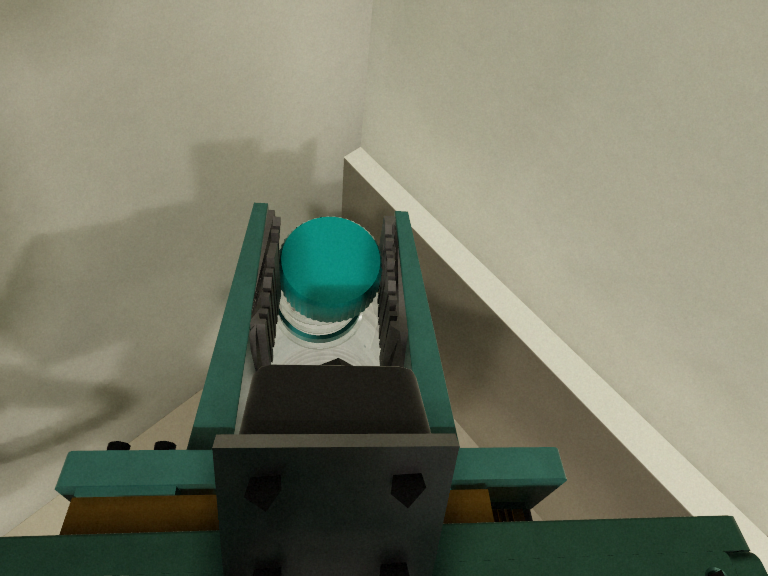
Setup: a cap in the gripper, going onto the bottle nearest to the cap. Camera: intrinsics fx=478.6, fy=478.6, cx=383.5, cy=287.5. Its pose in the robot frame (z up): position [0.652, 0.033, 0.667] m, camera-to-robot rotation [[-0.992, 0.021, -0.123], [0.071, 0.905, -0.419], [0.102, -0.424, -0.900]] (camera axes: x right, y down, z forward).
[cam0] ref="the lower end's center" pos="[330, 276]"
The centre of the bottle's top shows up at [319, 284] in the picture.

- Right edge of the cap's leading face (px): [379, 275]
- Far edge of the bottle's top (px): [318, 247]
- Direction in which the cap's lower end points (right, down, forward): [-0.13, 0.41, 0.90]
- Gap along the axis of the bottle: 0.6 cm
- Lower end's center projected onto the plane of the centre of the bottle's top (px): [330, 284]
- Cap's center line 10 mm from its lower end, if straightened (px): [330, 261]
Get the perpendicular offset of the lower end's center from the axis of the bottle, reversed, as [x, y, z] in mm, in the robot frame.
[3.6, 0.0, 0.0]
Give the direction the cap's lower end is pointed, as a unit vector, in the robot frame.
[0.03, -0.01, -1.00]
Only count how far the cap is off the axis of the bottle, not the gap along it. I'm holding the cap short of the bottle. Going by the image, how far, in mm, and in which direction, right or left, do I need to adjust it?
4 mm, left
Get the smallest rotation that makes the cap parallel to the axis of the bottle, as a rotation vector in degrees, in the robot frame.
[1, 2, 0]
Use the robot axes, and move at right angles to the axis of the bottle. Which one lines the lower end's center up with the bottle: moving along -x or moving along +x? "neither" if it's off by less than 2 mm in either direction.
+x
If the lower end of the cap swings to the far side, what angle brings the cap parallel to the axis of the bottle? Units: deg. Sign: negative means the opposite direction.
-1
